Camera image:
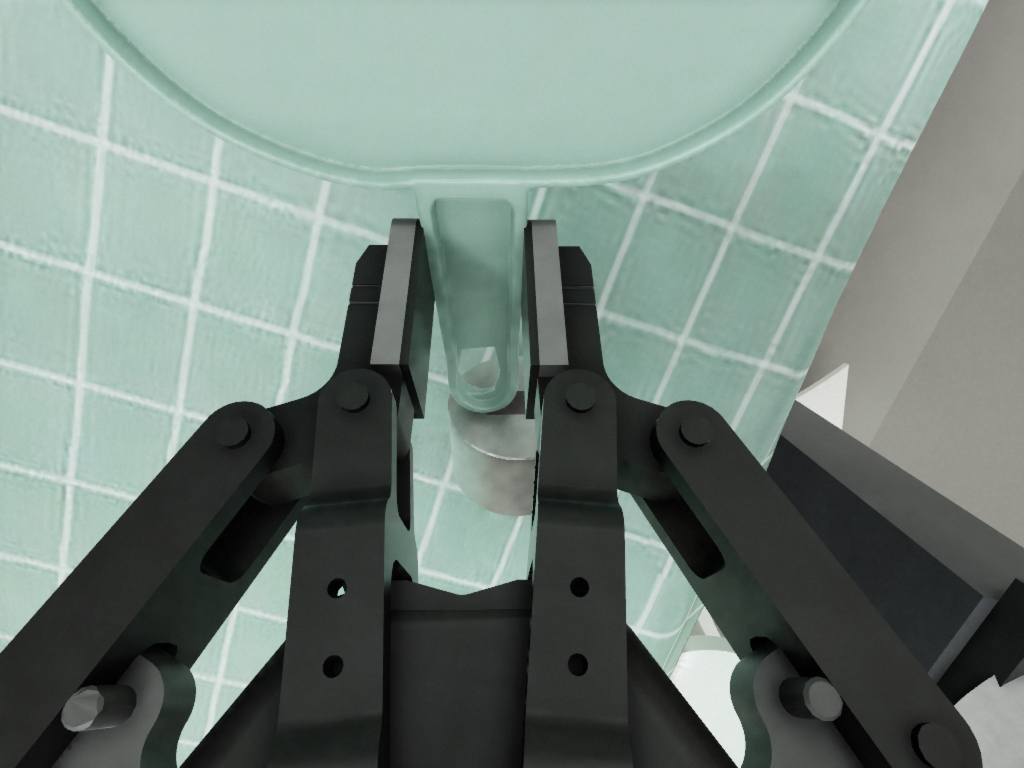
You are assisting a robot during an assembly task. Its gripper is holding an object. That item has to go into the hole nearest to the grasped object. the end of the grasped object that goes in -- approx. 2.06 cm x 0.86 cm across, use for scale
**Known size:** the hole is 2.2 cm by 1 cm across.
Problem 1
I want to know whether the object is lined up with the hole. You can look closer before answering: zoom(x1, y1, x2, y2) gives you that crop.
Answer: zoom(350, 210, 640, 500)
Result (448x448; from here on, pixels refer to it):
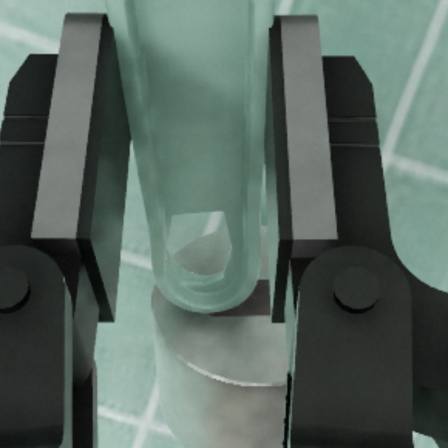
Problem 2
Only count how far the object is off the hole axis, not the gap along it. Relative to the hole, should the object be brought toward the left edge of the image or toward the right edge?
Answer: It should be brought toward the right edge.
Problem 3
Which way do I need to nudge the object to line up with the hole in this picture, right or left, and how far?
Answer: Right, 10.5 mm
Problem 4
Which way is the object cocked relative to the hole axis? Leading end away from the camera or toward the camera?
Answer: away
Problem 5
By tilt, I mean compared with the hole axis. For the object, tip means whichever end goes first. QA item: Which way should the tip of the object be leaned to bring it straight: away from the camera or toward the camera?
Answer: The tip should be leaned 8.7° toward the camera.
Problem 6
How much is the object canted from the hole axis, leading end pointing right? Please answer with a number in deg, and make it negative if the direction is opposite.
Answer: 1.0
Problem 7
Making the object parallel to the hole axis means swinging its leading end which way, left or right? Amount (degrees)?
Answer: 1.0° left
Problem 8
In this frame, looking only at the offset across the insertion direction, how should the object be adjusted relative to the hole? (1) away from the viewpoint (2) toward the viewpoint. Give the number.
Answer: 1
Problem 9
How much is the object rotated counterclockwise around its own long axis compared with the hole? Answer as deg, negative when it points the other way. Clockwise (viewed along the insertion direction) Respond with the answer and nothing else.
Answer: -1.5
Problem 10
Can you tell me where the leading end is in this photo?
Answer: (207, 298)
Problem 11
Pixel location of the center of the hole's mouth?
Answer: (259, 297)
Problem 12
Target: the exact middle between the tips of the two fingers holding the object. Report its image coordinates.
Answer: (194, 97)
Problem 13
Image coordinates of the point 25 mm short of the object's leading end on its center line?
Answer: (202, 221)
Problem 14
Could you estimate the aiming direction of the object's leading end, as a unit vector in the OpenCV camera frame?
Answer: [-0.01, 0.58, 0.81]
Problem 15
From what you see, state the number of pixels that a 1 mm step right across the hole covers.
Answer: 4.9
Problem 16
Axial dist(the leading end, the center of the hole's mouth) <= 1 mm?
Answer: yes
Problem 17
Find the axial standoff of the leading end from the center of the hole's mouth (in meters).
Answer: 0.0005
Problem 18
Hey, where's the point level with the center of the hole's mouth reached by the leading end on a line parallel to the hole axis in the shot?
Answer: (207, 300)
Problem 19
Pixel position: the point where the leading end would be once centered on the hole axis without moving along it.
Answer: (259, 295)
